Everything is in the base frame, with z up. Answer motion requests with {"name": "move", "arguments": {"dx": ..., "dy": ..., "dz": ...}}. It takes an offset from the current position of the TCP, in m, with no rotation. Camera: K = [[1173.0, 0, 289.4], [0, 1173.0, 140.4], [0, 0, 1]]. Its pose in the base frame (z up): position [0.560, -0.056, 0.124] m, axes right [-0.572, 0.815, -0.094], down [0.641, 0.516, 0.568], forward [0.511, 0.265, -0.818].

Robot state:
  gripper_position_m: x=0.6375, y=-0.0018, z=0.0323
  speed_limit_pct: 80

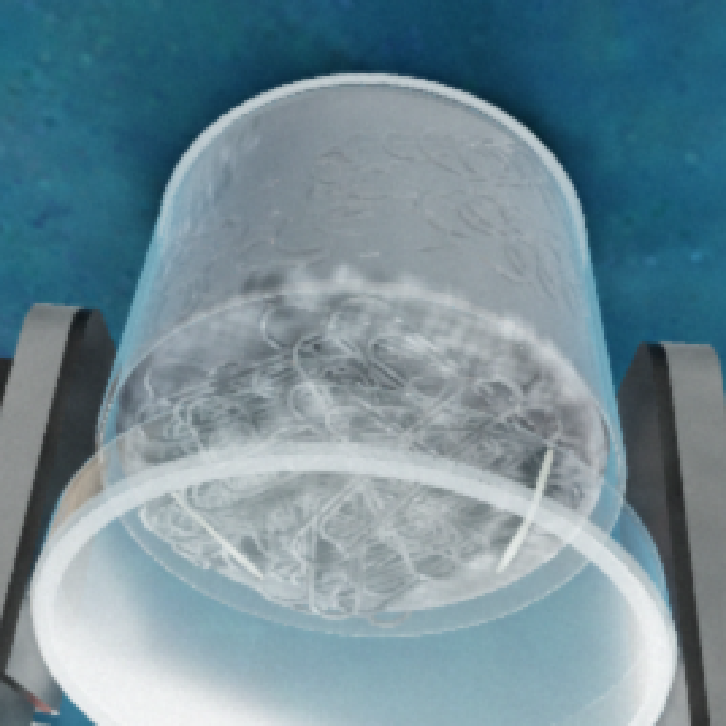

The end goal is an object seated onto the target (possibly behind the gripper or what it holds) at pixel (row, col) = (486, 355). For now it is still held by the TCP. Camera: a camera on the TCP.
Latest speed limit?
80%
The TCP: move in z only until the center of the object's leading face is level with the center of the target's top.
{"name": "move", "arguments": {"dx": 0.0000, "dy": 0.0000, "dz": -0.0153}}
